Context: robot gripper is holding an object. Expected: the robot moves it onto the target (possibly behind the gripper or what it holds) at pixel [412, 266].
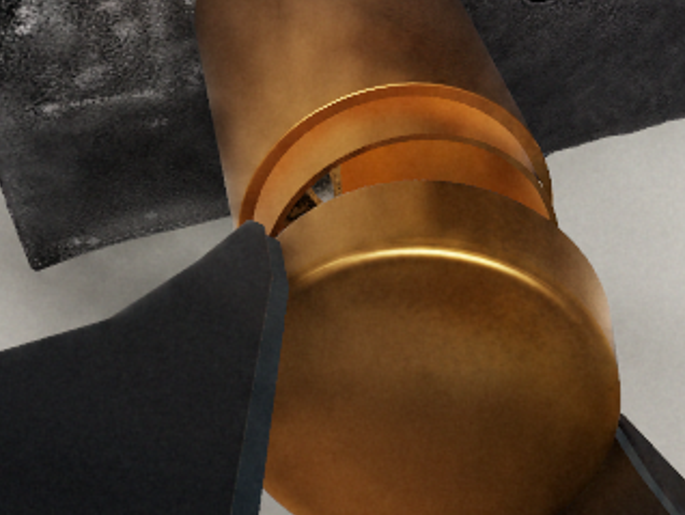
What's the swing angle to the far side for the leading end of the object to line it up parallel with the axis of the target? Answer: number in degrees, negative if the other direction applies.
-5
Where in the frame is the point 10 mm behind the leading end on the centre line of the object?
(421, 411)
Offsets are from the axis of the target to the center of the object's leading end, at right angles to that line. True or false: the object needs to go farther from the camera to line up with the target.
True
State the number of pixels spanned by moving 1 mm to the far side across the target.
8.1
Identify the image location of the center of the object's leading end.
(424, 339)
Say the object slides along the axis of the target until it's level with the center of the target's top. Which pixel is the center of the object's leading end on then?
(388, 233)
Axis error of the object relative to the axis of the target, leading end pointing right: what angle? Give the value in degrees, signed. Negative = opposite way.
12
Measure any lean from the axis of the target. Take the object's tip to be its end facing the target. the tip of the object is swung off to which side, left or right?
right
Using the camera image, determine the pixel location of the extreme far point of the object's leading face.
(470, 479)
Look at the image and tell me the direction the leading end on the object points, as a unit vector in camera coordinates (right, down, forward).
[0.03, -0.49, 0.87]
